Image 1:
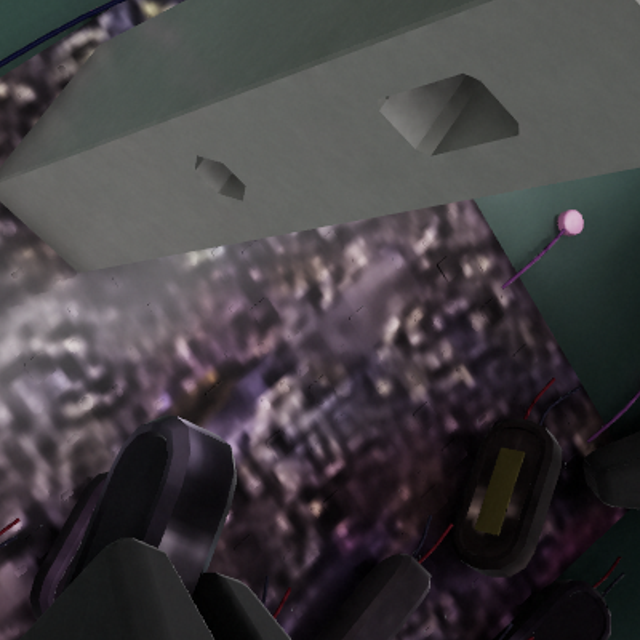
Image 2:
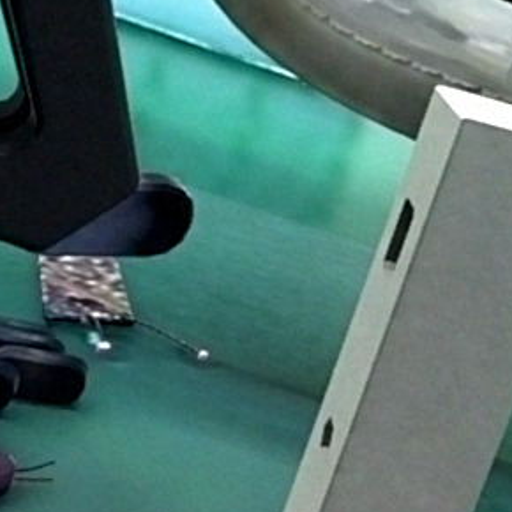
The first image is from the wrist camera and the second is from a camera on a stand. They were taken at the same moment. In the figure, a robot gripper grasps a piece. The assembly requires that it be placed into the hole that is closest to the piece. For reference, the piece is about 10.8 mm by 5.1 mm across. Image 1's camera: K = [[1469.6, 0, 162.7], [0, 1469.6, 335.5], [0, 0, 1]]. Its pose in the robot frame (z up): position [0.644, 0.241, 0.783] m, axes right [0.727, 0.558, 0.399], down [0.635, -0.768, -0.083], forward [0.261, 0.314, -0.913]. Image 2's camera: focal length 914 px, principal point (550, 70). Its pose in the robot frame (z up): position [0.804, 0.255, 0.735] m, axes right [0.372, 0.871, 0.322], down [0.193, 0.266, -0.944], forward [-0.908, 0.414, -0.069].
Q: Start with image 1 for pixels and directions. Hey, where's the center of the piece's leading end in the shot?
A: (192, 425)
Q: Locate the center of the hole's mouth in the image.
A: (446, 116)
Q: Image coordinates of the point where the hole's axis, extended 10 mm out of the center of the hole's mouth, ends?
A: (375, 218)
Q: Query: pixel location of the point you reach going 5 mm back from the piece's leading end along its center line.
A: (166, 493)
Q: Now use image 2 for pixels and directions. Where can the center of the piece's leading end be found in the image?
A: (188, 216)
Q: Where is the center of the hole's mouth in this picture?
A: (398, 239)
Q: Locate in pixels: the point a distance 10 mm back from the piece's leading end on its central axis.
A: (111, 213)
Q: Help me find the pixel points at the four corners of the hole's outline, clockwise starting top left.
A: (406, 194), (415, 211), (389, 284), (381, 265)
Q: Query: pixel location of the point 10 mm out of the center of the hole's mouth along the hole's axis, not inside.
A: (333, 226)
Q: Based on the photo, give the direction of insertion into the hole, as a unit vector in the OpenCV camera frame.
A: [0.87, 0.27, 0.41]
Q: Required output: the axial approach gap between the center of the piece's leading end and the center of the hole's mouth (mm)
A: 29.5 mm
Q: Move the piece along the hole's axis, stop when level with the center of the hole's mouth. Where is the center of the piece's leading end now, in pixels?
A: (389, 255)
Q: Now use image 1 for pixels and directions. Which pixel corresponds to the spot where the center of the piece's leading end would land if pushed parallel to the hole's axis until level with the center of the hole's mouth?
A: (410, 114)
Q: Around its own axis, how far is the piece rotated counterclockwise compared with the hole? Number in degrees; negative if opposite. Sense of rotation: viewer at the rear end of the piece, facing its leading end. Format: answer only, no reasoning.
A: 0
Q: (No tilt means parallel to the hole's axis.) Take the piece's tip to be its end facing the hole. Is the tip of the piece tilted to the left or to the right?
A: The tip is tilted to the left.
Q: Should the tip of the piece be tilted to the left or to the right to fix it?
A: The tip should be tilted to the right.
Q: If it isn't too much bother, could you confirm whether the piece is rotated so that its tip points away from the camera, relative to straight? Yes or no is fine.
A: No
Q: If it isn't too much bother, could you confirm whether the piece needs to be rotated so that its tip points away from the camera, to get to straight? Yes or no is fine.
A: Yes
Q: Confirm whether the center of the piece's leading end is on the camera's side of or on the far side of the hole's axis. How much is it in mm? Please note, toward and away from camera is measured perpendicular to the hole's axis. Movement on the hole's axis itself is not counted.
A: far side, 2.5 mm
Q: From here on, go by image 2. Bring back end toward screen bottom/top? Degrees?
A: Toward screen top, 8°
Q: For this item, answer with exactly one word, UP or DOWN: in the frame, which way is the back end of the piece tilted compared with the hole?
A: DOWN
